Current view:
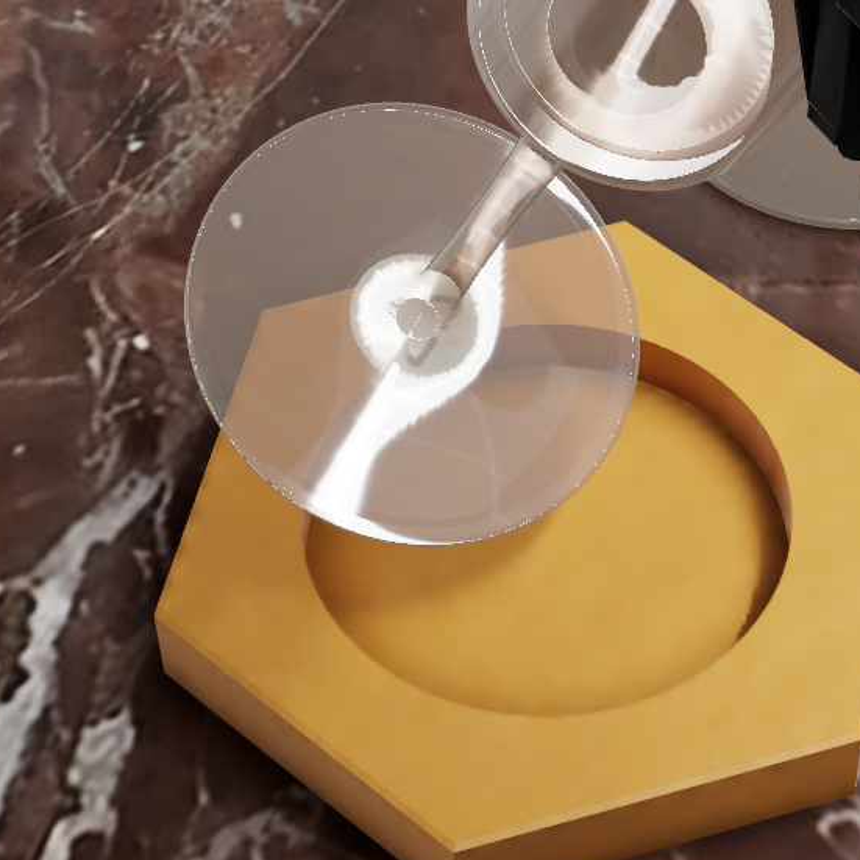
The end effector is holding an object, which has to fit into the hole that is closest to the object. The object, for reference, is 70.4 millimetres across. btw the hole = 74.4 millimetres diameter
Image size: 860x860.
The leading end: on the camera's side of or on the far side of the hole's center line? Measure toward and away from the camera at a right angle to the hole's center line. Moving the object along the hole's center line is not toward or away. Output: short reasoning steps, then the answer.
Leading end at (414, 323), hole at (545, 510)
Gap along the axis ≈ 19.7 mm
Pushed straight in, it lands at (419, 405)
Its miss has a component of 110.1 px away from the camera
Scale that way ≈ 5.12 px/mm
Offset = 110.1 / 5.12 = 21.5 mm
So: Far side
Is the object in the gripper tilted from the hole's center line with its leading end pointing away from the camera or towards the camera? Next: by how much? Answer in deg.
Away, 21 deg
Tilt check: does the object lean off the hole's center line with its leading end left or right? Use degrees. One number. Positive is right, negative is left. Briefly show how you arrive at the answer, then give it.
Leading end at (414, 323)
50 mm back along its center line: (505, 199)
If it were straight, that would be at (399, 87)
The difference has a component of 102.4 px right
At about 7.29 px/mm, that's 102.4 / 7.29 = 14.0 mm
Its back end leans asin(14.0 / 50) = 16° that way, so its leading end points left
So: -16
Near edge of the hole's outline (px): (557, 716)
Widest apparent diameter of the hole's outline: 492 px
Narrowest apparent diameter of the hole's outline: 391 px
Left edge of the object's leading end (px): (183, 310)
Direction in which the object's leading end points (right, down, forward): [-0.27, 0.28, 0.92]
